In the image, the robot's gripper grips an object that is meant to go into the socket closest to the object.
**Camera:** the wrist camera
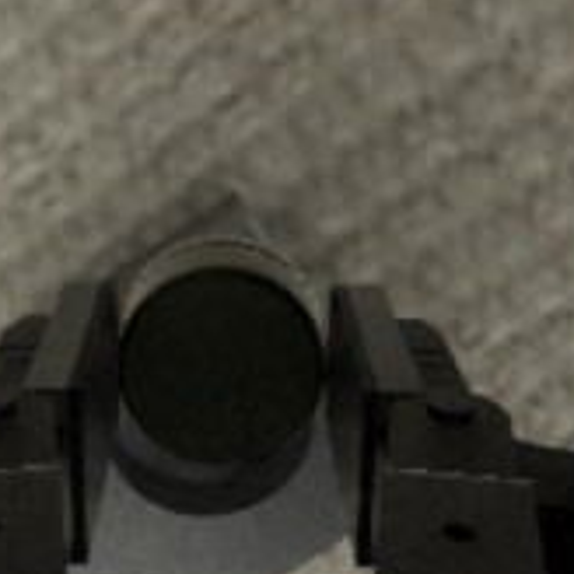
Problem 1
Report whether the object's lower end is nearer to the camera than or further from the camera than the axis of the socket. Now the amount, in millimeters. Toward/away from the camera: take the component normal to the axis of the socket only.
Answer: 21.6 mm nearer
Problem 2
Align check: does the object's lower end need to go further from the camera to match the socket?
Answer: Yes
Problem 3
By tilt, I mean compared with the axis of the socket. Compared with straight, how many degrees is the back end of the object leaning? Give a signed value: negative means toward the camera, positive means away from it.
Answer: -8°
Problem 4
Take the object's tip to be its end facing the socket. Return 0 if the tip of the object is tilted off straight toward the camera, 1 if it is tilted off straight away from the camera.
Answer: 1
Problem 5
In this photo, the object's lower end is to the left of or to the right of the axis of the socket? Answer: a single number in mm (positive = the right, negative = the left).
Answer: +5.0
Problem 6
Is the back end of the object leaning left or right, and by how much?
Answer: Left, 5°
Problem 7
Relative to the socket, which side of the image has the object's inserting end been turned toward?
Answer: Right
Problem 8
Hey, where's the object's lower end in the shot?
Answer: (222, 332)
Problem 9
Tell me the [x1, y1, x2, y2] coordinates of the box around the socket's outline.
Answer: [106, 332, 314, 515]
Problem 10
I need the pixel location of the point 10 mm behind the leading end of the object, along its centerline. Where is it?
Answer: (221, 353)
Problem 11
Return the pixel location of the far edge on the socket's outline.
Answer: (230, 513)
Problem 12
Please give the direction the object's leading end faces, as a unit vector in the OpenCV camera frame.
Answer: [0.00, -0.23, 0.97]
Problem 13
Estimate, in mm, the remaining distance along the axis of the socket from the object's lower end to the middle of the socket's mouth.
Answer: 9.3 mm
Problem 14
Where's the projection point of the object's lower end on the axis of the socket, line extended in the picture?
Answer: (216, 455)
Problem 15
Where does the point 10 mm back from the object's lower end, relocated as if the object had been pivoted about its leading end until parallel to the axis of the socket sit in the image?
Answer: (228, 360)
